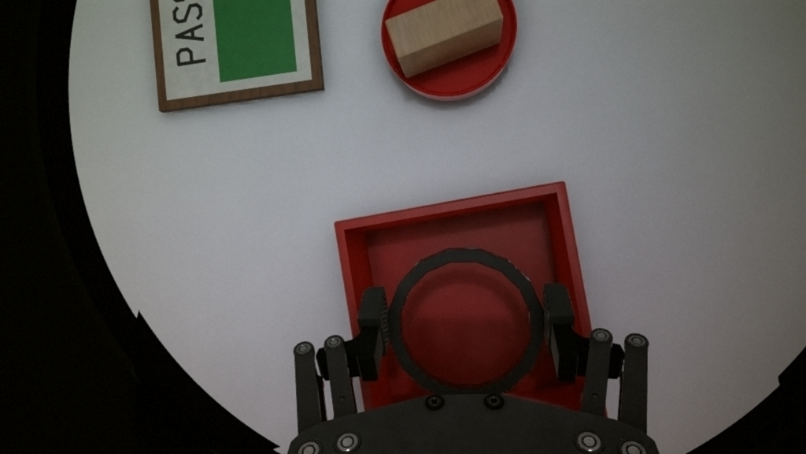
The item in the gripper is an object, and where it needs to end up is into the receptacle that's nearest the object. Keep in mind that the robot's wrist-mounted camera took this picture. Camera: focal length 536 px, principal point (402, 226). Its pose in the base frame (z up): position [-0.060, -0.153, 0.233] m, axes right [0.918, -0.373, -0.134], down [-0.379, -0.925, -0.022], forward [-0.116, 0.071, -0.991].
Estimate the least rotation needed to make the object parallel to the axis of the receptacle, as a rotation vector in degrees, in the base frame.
[-6, 2, 0]

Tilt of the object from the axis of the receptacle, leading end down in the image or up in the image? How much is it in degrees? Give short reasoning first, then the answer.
Leading end at (464, 322)
10 mm back along its center line: (464, 329)
If it were straight, that would be at (464, 326)
The difference has a component of 3.0 px down in the image
At about 2.84 px/mm, that's 3.0 / 2.84 = 1.1 mm
Its back end leans asin(1.1 / 10) = 6° that way, so its leading end points up in the image
Final answer: up, 6 degrees

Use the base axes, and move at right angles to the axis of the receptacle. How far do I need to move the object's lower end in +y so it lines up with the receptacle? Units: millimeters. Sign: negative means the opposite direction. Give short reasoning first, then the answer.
Move right ≈ 0.3 mm, along [0.93, -0.38, 0.00]
Move down in the image ≈ -0.3 mm, along [-0.38, -0.93, 0.00]
y: 0.3 × -0.38 + -0.3 × -0.93 = 0.2 mm
Final answer: 0.2

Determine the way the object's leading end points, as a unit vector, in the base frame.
[0.03, 0.10, -0.99]

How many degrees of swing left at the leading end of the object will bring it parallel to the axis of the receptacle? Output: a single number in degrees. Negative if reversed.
-1

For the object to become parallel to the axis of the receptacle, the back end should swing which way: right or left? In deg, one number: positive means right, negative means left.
-1

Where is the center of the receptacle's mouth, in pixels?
(465, 318)

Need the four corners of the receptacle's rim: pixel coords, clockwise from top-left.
(342, 229), (557, 191), (597, 414), (377, 441)

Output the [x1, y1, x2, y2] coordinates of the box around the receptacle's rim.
[342, 191, 597, 441]

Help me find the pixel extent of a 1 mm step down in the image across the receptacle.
2.6

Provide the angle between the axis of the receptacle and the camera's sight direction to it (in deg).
8 degrees

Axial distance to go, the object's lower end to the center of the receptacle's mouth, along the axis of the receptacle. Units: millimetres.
Unclear from nearly end-on: probably 0 to 12 mm. A look from the side would settle it.

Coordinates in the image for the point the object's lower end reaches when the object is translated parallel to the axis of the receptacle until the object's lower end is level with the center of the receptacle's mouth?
(465, 319)

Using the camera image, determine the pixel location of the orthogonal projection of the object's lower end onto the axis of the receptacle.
(465, 321)
